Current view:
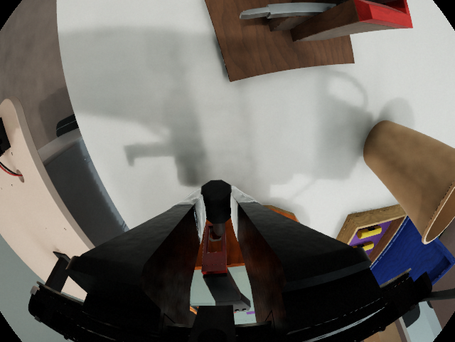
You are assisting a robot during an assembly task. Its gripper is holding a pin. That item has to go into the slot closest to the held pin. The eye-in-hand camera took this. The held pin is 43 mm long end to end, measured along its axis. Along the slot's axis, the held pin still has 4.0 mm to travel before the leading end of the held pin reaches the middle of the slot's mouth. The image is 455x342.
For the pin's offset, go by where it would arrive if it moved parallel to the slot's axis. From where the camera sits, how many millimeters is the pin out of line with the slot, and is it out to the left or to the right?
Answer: 4.7 mm, to the right
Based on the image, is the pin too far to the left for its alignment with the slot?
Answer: No
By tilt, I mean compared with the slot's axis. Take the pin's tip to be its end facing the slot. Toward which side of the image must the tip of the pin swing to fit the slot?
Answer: Right
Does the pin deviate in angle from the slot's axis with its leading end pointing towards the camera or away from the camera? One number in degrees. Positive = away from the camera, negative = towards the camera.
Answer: 9
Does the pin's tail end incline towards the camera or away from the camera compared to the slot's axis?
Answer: towards
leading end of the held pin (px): (219, 233)
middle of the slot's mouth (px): (214, 238)
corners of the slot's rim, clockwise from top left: (208, 226), (221, 225), (221, 251), (206, 252)
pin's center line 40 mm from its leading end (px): (216, 192)
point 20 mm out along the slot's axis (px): (207, 219)
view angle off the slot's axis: 42°
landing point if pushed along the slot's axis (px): (221, 236)
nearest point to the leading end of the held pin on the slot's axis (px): (213, 234)
